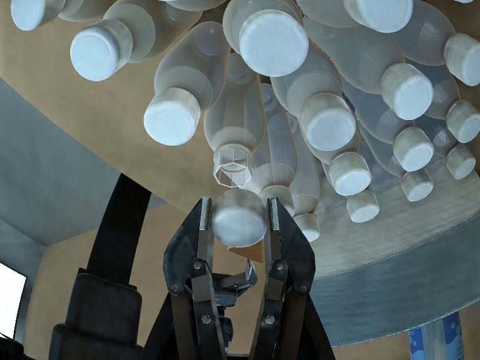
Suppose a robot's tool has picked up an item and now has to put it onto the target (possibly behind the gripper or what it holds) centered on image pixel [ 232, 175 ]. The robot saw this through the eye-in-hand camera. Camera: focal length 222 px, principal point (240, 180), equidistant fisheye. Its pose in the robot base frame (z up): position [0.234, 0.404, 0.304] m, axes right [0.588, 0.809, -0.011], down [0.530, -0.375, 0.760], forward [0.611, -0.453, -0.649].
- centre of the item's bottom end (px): (239, 210)
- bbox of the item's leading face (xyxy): [213, 188, 265, 229]
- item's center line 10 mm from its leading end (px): (239, 220)
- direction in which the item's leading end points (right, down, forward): [0.01, -0.50, 0.87]
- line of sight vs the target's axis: 49°
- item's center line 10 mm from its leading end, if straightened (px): (239, 224)
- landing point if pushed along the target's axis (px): (239, 176)
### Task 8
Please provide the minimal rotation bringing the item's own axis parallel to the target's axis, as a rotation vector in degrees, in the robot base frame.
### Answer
[12, 16, 0]
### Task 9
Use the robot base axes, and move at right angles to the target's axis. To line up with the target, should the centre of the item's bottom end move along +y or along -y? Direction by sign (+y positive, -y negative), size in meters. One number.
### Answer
-0.0041
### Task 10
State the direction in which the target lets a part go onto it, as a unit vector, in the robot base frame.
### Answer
[0.00, 0.00, -1.00]
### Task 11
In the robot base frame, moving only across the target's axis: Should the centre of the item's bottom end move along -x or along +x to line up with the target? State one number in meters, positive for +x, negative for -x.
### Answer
-0.0031
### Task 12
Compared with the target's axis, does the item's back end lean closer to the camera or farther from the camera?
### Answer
closer
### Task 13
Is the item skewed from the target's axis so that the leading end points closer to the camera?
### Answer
no
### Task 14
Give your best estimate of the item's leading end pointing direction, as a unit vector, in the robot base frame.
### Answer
[0.27, -0.20, -0.94]
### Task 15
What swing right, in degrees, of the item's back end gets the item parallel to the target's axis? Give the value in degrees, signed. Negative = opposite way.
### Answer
0
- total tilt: 19°
